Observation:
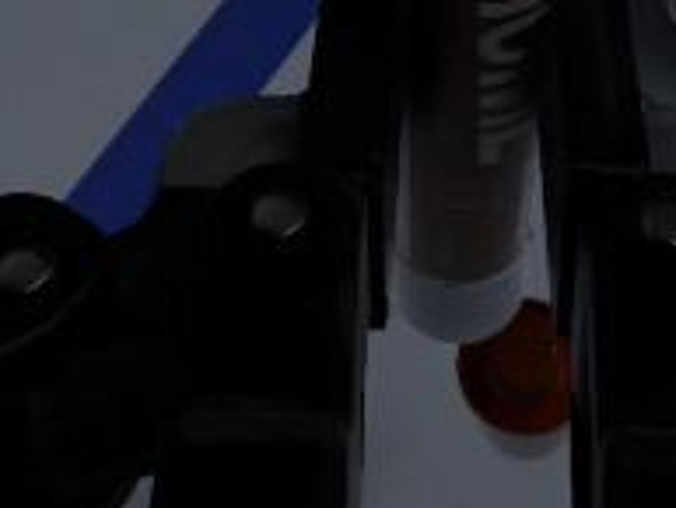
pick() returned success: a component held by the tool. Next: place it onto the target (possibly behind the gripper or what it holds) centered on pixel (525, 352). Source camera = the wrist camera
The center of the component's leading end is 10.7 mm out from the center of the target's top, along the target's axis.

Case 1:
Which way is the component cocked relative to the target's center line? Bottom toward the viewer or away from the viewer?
Toward
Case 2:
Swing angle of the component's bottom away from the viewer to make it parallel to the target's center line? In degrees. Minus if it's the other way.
5
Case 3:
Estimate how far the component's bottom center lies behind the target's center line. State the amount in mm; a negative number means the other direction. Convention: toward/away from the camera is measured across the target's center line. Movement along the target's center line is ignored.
6.7
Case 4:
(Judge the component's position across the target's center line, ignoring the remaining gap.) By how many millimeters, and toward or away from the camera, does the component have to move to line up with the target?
6.7 mm toward the camera.
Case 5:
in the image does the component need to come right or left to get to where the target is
right
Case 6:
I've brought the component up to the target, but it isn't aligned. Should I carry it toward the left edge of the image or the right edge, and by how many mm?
The right edge, 8.4 mm
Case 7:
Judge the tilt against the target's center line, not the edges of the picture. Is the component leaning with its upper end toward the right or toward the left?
Its upper end is leaning toward the right.
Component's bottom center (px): (456, 279)
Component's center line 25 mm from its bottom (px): (462, 185)
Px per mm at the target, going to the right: 7.5
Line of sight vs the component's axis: 26 deg
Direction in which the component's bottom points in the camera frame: [0.02, 0.65, 0.76]
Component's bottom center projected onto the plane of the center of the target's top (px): (459, 306)
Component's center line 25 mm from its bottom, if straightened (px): (447, 204)
